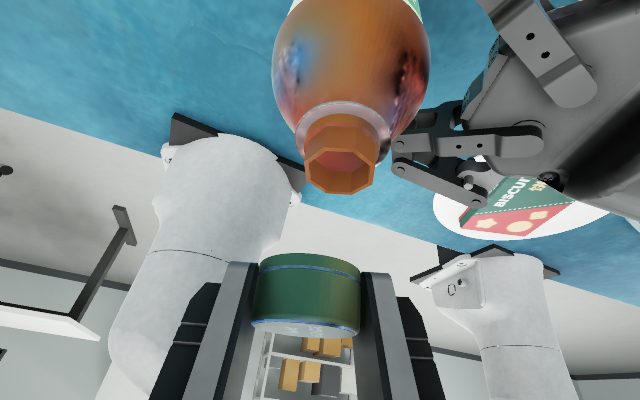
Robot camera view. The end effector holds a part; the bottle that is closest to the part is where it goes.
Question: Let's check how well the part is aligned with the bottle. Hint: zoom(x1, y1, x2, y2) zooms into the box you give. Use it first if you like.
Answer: zoom(170, 80, 490, 400)
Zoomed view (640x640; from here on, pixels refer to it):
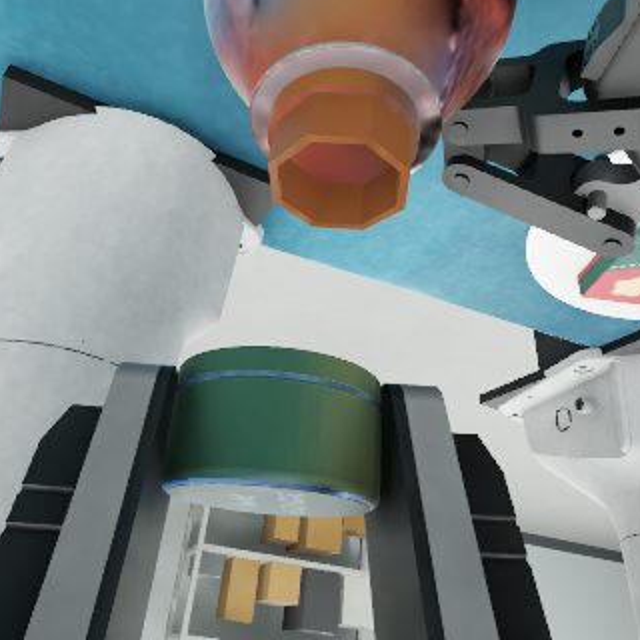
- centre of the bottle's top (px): x=337, y=186
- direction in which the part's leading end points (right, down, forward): [0.08, -0.85, 0.52]
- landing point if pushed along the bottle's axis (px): x=301, y=220
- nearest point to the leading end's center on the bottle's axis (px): x=322, y=358

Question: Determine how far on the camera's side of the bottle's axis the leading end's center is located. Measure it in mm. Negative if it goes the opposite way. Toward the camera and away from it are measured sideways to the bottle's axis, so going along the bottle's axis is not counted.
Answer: -9.7

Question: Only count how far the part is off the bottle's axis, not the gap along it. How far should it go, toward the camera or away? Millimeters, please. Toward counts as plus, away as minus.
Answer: +9.7 mm

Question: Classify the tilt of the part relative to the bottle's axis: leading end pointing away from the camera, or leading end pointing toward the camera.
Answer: toward

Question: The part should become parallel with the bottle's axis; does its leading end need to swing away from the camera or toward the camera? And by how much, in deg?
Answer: away, 4.3°

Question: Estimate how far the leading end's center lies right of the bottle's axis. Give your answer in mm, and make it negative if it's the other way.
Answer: -5.3

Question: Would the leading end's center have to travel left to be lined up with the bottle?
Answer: no
